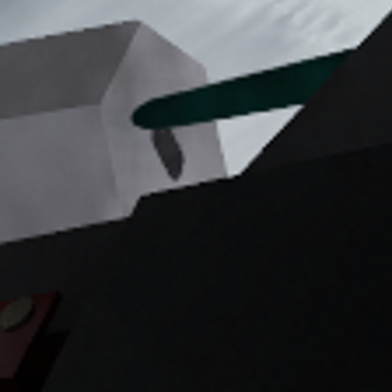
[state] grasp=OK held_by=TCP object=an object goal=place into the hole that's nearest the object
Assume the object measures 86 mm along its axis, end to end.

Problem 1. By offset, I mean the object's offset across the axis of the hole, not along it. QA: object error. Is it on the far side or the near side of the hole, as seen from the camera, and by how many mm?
Near side, 7.4 mm
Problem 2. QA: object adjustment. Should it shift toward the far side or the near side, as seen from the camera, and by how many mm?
Far side, 7.4 mm
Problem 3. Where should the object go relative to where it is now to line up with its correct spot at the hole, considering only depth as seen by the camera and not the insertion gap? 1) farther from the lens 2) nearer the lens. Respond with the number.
1
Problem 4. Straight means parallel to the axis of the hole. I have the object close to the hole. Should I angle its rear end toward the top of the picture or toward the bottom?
Bottom
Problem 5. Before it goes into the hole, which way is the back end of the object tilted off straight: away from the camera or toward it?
The back end is tilted 9° toward the camera.
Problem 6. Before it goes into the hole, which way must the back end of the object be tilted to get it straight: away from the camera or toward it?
The back end must be tilted 9° away from the camera.
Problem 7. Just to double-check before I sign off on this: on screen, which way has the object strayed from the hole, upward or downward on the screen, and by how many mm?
Upward, 3.6 mm
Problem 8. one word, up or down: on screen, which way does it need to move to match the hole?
down
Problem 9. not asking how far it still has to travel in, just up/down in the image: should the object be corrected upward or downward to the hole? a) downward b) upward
a
